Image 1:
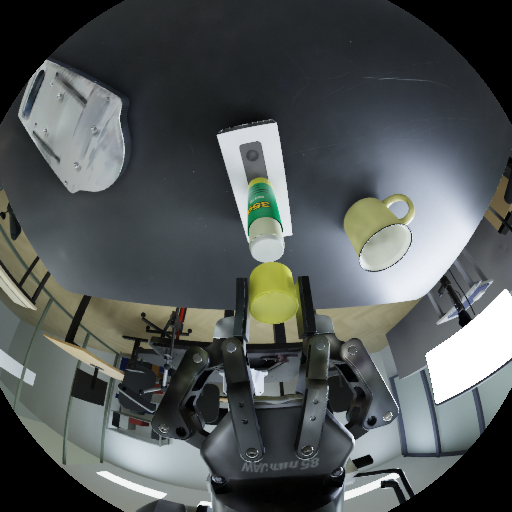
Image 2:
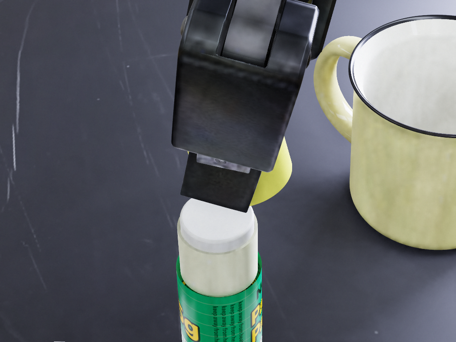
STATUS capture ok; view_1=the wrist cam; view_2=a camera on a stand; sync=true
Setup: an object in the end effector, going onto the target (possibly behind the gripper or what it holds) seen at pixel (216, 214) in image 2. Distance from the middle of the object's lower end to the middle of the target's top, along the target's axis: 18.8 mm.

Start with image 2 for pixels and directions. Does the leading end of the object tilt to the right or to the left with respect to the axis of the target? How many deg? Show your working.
Leading end at (245, 174)
10 mm back along its center line: (238, 151)
If it were straight, that would be at (245, 151)
The difference has a component of 6.9 px to the left
At about 3.19 px/mm, that's 6.9 / 3.19 = 2.2 mm
Its back end leans asin(2.2 / 10) = 13° that way, so its leading end points to the right
Answer: 13 deg right

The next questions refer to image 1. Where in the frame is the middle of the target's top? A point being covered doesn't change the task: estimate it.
(267, 251)

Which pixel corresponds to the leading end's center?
(271, 279)

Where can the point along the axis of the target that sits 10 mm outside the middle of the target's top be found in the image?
(268, 261)

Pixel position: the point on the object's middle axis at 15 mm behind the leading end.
(272, 293)

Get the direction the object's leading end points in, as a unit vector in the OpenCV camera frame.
[0.00, -0.52, 0.85]

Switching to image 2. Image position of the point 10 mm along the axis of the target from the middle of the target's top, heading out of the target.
(216, 193)

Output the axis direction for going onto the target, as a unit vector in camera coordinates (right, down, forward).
[0.02, 0.73, 0.68]

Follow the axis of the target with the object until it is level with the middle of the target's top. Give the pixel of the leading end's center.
(246, 216)

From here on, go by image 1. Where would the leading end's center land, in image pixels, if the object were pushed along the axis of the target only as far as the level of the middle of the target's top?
(269, 260)
